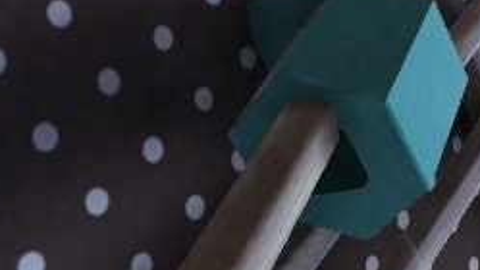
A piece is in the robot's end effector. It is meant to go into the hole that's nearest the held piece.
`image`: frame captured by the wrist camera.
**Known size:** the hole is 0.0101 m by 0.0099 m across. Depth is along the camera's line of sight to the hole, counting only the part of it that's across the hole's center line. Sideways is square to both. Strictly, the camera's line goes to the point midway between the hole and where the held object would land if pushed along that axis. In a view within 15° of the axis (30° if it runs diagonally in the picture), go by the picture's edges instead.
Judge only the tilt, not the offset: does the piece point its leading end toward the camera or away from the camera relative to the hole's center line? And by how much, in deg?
away, 4°
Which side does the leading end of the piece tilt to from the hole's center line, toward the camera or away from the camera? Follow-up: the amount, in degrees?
away, 4°
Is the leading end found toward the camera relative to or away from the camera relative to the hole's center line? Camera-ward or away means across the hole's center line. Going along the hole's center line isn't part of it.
toward
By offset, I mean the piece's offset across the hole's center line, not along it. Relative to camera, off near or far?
Near
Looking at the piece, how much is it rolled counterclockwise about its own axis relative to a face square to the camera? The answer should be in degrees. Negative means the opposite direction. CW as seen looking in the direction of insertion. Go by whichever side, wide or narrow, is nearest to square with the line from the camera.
35
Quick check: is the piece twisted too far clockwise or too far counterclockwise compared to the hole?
clockwise
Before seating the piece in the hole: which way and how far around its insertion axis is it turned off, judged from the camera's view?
clockwise 16°
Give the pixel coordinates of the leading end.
(313, 121)
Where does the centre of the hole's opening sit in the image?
(324, 162)
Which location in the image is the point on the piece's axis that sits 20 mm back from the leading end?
(254, 218)
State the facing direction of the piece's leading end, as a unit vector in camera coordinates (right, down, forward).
[0.33, -0.48, 0.81]
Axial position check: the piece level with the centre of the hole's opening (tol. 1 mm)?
yes
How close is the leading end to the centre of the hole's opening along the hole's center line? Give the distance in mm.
0.3 mm
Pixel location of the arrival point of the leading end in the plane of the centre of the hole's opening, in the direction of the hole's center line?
(314, 119)
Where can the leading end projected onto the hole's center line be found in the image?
(323, 163)
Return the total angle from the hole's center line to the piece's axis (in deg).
4°
